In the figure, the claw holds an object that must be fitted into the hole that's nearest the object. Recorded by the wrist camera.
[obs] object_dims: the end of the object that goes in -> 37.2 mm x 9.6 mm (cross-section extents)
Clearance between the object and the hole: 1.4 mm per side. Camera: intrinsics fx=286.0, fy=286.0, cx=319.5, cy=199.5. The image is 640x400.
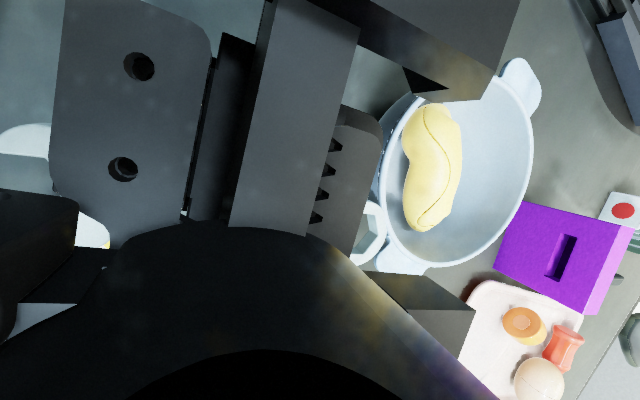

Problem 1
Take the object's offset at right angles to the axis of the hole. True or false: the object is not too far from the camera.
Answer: False

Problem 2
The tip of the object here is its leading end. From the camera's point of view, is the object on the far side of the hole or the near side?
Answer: The far side

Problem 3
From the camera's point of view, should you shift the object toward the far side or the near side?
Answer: The near side

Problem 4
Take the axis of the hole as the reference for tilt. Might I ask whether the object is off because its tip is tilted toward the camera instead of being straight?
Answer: No

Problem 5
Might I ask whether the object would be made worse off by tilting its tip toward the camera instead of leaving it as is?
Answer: No

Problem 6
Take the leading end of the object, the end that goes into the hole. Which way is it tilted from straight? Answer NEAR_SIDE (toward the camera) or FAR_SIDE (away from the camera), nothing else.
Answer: FAR_SIDE
